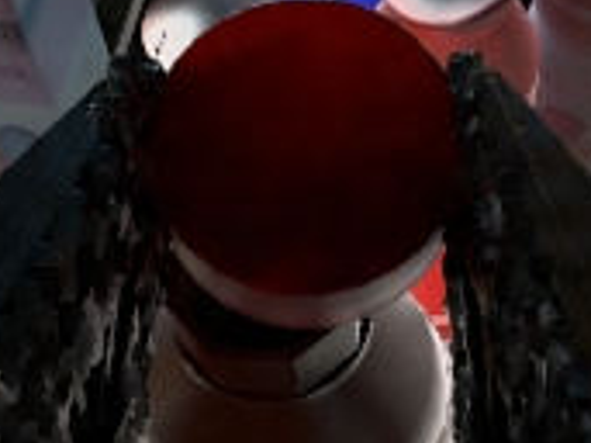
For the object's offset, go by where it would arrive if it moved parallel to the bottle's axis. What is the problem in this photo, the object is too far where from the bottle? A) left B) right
B
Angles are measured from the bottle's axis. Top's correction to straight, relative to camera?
19° away from the camera.
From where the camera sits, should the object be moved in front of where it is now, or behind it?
behind
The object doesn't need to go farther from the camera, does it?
Yes, it does.
